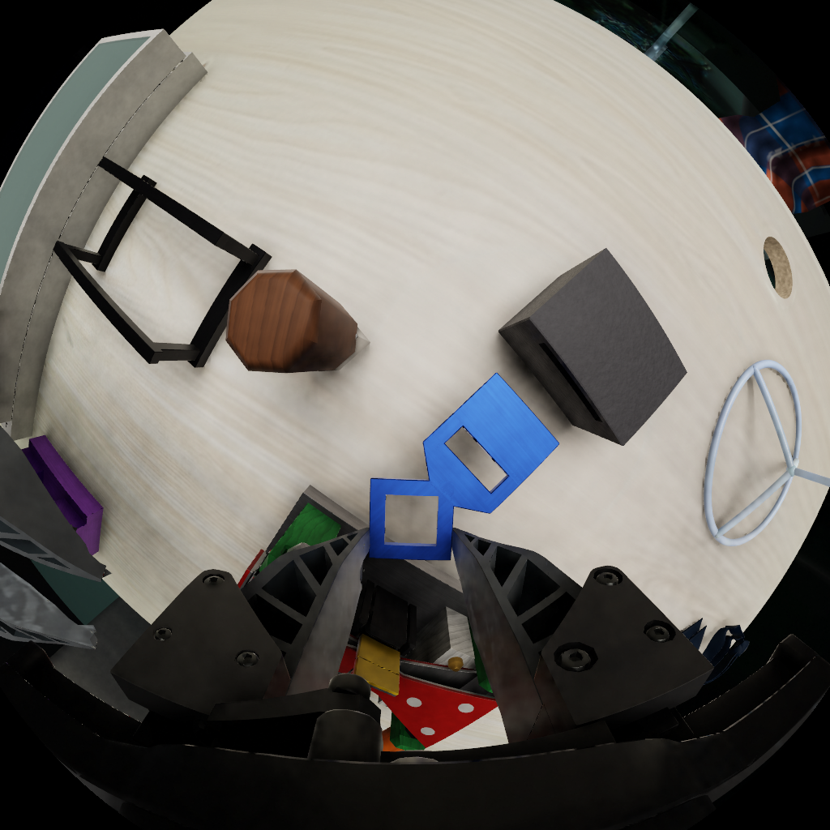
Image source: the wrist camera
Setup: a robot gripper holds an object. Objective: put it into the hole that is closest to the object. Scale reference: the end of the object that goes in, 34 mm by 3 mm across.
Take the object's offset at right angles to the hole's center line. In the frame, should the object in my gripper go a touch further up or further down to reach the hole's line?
down
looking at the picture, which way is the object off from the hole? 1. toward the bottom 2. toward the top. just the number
2
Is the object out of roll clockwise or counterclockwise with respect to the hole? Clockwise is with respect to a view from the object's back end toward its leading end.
counterclockwise
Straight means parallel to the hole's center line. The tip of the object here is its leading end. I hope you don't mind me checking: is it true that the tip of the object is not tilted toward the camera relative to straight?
Yes
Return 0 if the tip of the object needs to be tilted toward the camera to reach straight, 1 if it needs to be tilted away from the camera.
0
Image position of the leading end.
(528, 408)
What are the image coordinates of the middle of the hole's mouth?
(572, 383)
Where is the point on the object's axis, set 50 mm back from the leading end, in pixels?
(423, 509)
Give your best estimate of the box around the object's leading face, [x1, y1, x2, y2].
[495, 372, 560, 443]
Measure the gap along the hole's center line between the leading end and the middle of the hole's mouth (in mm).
19 mm
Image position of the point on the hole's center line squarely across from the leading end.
(535, 418)
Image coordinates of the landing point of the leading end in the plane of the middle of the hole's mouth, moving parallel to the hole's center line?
(565, 373)
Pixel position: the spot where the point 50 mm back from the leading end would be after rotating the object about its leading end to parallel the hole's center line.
(421, 501)
